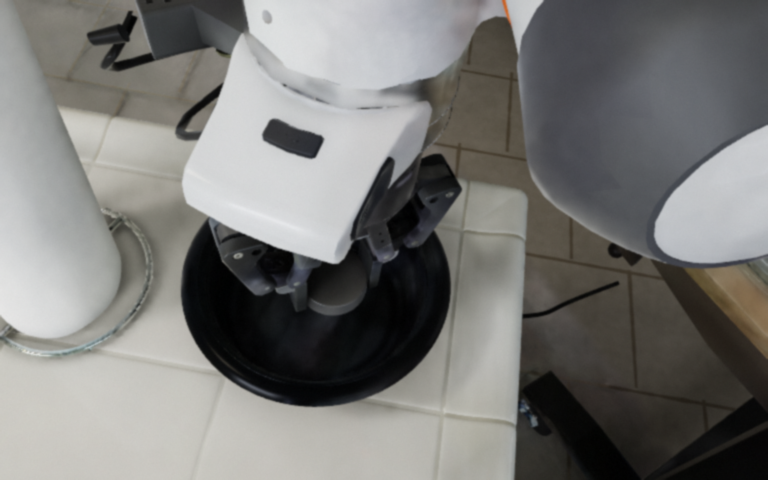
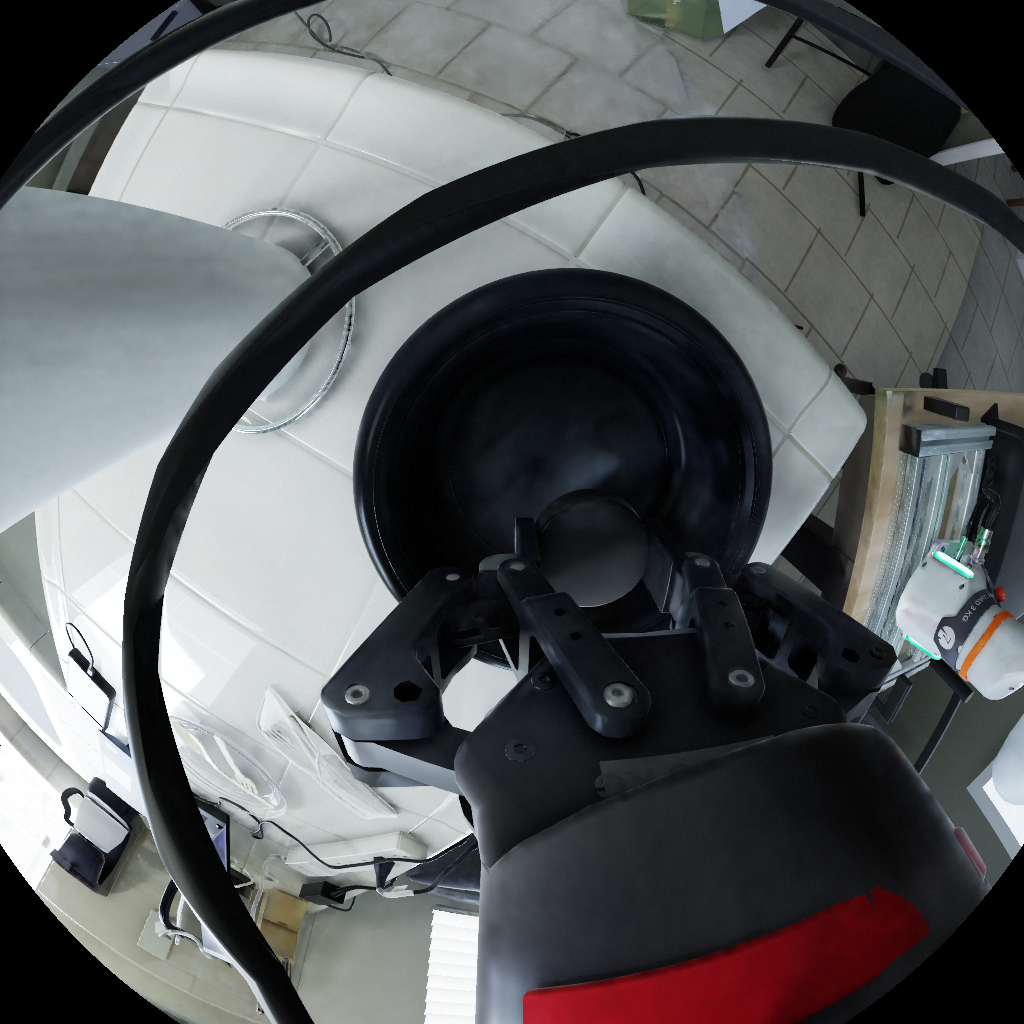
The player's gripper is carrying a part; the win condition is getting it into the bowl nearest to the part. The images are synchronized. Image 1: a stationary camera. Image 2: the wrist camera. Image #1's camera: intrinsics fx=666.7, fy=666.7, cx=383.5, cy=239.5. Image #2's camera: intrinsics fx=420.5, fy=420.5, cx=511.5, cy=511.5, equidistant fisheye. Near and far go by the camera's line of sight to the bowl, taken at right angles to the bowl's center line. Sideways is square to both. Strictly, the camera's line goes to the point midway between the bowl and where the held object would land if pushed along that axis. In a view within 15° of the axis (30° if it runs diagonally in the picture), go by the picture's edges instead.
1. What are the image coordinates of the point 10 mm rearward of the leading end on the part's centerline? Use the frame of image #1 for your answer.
x=332, y=277
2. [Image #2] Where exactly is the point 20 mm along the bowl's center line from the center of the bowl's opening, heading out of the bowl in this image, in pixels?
x=583, y=526
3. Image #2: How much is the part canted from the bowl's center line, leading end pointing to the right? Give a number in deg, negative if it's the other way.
0
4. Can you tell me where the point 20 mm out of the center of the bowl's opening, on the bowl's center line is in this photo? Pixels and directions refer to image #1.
x=317, y=256
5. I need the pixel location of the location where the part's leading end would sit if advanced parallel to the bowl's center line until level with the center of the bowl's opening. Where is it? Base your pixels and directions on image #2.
x=586, y=539
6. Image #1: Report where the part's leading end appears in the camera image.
x=332, y=284
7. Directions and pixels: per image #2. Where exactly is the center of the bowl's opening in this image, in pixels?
x=575, y=505
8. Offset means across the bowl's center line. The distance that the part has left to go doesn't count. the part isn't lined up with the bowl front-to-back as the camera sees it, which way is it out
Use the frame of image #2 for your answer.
back, away from the camera
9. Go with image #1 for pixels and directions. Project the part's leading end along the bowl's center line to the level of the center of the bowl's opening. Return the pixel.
x=332, y=286
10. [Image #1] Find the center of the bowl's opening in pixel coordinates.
x=317, y=271
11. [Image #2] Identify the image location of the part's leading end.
x=587, y=542
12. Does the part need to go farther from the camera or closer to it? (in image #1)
Farther from the camera, by 11.4 mm.
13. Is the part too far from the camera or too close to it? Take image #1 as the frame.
Too close to the camera, by 11.4 mm.
